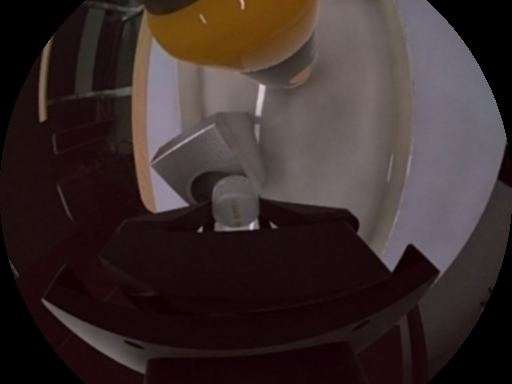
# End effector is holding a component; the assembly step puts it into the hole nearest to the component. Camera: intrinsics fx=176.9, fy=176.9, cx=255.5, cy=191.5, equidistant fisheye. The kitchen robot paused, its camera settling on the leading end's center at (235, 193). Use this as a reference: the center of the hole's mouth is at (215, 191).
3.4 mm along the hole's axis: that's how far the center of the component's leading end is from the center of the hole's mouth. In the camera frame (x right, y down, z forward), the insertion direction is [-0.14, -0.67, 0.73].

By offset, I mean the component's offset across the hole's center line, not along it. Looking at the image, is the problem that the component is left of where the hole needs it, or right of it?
It's right of it.
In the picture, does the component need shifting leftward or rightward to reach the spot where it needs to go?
It needs shifting leftward.
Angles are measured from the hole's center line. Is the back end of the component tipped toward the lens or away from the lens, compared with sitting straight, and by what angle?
Toward the lens, 4°
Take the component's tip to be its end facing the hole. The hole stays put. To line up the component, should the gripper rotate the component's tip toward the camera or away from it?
Rotate the tip 4° toward the camera.
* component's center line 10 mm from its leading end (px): (235, 203)
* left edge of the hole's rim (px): (190, 192)
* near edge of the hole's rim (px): (214, 170)
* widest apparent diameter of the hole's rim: 51 px
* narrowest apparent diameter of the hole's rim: 38 px
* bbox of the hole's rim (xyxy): [190, 170, 241, 208]
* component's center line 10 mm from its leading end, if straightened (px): (235, 204)
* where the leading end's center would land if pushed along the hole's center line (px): (234, 190)
